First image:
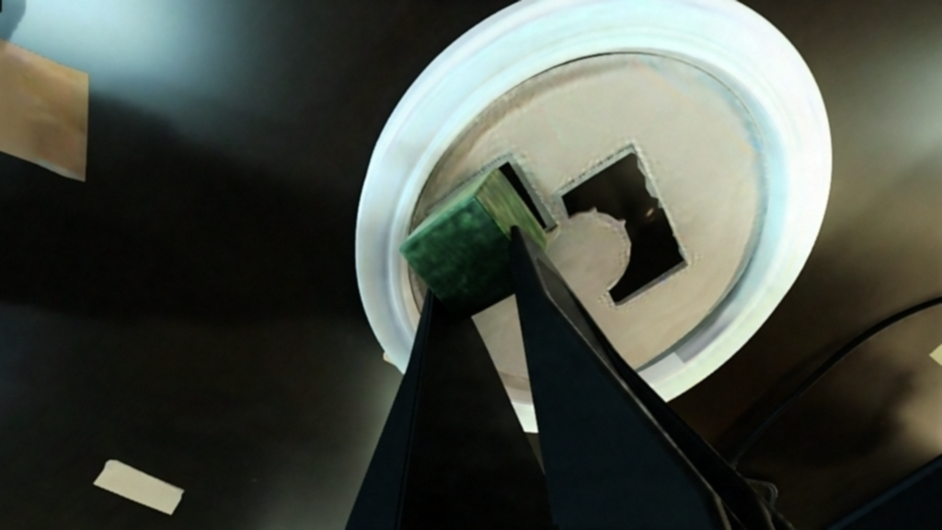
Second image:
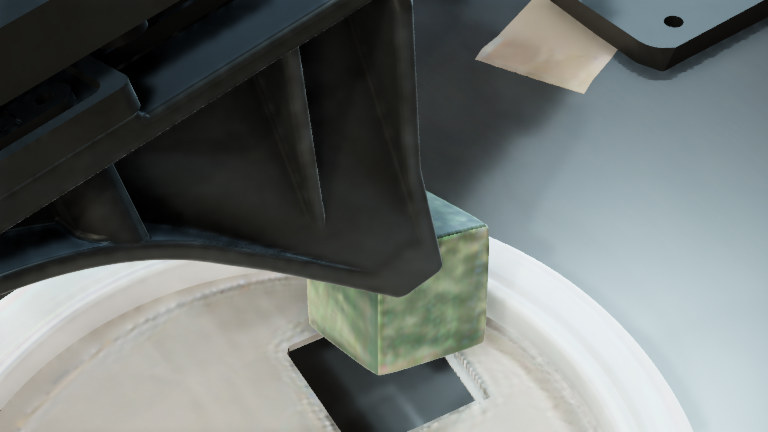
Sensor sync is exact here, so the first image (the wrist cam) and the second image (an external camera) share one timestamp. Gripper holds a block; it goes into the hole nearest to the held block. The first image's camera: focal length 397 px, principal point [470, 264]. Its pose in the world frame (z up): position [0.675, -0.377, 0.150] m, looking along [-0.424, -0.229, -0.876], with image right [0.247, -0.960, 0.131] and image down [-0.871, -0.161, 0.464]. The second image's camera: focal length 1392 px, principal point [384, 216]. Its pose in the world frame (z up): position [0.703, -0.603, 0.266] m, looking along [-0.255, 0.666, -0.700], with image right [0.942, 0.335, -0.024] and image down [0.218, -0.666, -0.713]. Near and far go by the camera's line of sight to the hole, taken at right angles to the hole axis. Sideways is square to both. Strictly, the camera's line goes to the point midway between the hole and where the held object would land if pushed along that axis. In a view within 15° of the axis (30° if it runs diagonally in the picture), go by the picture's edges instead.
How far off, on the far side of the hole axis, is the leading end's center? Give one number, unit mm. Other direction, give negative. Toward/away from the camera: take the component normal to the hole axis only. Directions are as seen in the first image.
-3

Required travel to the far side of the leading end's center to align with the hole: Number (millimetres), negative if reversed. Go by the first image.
3

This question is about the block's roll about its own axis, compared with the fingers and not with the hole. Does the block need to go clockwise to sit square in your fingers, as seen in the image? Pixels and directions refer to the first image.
No

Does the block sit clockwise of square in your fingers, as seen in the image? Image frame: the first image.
Yes

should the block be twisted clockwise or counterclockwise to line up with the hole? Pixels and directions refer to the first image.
clockwise

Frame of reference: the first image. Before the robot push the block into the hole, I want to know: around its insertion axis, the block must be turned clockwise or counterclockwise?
Clockwise

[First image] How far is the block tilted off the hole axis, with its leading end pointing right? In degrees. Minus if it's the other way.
20

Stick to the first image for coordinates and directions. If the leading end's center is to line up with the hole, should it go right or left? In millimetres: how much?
2 mm right

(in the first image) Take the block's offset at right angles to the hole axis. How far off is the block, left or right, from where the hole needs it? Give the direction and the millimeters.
2 mm left

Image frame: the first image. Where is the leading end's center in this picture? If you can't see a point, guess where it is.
[488, 225]

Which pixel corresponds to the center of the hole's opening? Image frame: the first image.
[492, 220]

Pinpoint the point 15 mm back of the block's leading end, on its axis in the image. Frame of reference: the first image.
[478, 243]

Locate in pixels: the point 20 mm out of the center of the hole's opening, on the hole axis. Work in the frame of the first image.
[503, 243]

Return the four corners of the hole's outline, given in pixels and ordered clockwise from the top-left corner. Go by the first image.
[422, 214], [509, 150], [558, 226], [477, 280]

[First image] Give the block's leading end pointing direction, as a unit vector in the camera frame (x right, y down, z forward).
[0.25, -0.46, 0.85]

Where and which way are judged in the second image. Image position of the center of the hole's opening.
[386, 371]

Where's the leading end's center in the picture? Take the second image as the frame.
[395, 335]

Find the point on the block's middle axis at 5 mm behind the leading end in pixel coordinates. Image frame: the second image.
[395, 315]

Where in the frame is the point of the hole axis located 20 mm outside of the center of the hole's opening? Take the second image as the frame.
[384, 313]

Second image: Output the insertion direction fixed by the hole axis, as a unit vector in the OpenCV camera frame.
[0.02, 0.71, 0.70]

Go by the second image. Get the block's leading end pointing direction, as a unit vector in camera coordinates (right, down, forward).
[-0.01, 0.92, 0.38]

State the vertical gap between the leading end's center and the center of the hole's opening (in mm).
9

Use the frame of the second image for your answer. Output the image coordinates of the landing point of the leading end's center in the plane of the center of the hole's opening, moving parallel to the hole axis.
[396, 361]

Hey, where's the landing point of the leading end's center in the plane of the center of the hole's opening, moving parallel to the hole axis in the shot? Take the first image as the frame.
[484, 215]

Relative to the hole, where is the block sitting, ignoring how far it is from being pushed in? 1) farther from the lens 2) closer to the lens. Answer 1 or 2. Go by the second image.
1

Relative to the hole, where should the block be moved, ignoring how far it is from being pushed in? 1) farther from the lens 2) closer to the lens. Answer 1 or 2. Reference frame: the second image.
2

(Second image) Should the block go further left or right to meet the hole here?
left

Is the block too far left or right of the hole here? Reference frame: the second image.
right
